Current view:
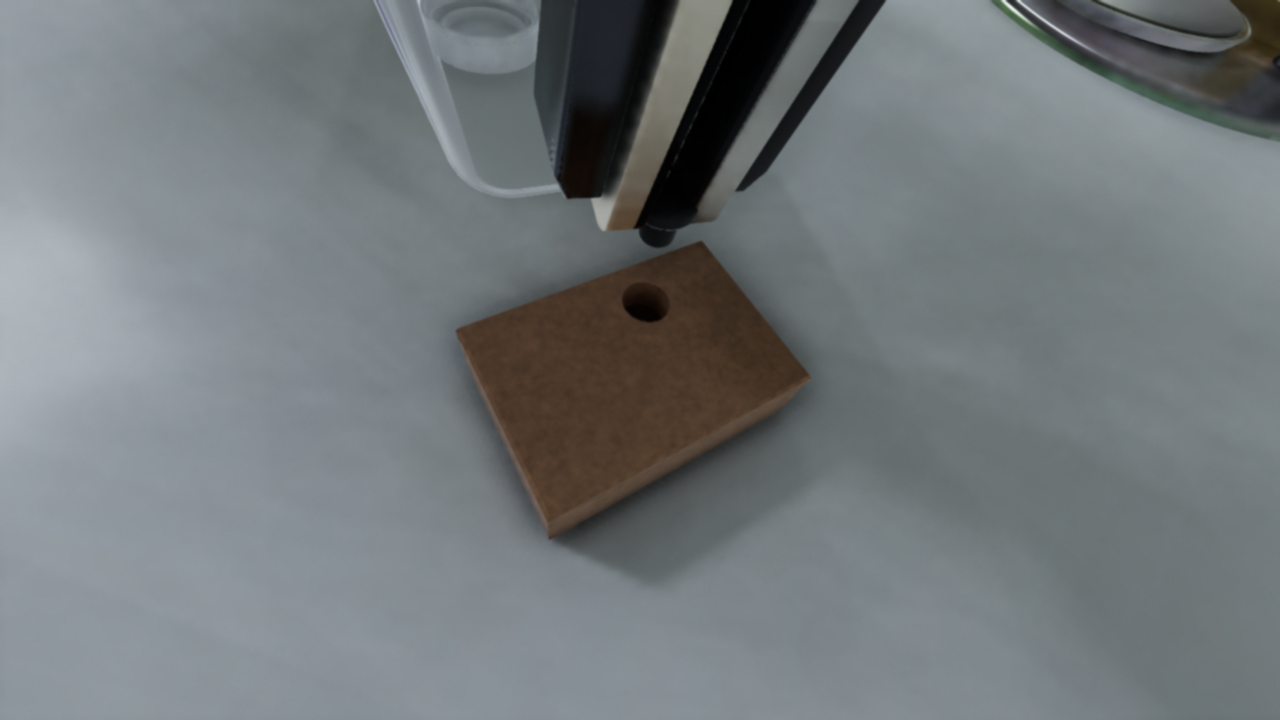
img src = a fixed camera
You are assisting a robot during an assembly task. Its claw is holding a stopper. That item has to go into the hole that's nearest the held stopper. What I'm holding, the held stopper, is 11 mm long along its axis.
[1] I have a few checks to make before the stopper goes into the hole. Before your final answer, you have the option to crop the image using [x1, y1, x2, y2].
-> [540, 180, 760, 400]
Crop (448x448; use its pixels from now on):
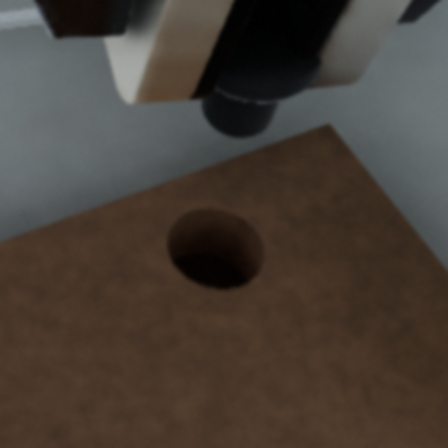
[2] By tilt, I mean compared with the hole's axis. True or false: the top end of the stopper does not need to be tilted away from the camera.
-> False
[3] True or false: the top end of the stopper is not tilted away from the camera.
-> True
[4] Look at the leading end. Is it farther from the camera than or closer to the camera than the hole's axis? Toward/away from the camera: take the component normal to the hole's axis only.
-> Farther
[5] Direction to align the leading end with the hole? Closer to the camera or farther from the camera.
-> Closer
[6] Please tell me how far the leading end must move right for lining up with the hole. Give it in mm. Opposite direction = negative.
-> 1
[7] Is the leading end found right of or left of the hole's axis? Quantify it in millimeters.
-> 1 mm left
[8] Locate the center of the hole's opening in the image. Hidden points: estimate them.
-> (216, 247)
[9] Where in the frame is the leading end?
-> (236, 112)
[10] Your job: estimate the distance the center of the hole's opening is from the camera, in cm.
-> 8.7 cm
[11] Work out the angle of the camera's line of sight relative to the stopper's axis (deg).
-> 38
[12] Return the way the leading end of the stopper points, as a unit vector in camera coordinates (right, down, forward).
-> [-0.13, 0.38, 0.92]
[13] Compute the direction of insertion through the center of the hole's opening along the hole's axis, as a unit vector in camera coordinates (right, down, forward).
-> [-0.14, 0.49, 0.86]
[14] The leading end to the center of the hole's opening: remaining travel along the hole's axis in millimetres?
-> 12 mm
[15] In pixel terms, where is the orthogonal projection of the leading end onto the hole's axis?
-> (240, 158)
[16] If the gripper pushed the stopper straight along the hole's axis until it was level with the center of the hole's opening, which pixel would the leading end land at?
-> (214, 204)
